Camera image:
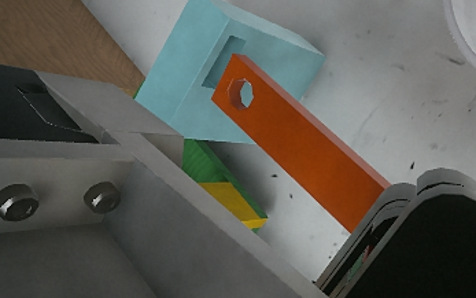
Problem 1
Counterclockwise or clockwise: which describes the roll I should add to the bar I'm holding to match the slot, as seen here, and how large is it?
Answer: Clockwise, 6°.
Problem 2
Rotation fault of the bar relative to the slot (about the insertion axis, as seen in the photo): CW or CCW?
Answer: CCW
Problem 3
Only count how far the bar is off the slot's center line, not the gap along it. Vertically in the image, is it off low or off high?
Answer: Low
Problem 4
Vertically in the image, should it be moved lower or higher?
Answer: Higher
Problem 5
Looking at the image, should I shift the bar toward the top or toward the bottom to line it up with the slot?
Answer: Shift it toward the top of the image.
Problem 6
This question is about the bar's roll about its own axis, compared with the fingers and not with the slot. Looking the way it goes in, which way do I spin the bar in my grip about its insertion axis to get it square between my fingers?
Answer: Clockwise
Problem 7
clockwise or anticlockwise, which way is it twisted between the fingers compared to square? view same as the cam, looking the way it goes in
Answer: anticlockwise
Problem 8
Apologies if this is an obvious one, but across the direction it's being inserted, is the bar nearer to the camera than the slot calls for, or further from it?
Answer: nearer
